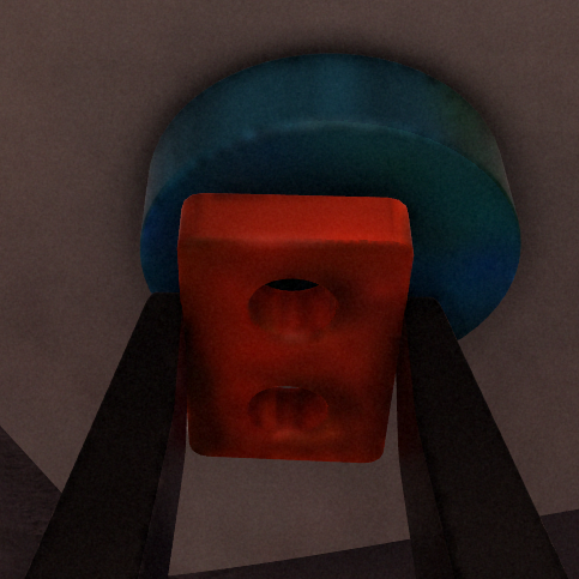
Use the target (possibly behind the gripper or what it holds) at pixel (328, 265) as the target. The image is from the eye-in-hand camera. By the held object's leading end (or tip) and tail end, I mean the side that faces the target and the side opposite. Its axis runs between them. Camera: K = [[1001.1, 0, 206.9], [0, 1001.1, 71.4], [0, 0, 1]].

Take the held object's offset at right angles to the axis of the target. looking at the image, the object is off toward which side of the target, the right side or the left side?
the left side
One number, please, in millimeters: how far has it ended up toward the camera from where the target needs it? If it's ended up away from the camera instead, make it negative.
+3 mm
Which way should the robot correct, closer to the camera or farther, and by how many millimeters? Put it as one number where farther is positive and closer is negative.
+3 mm
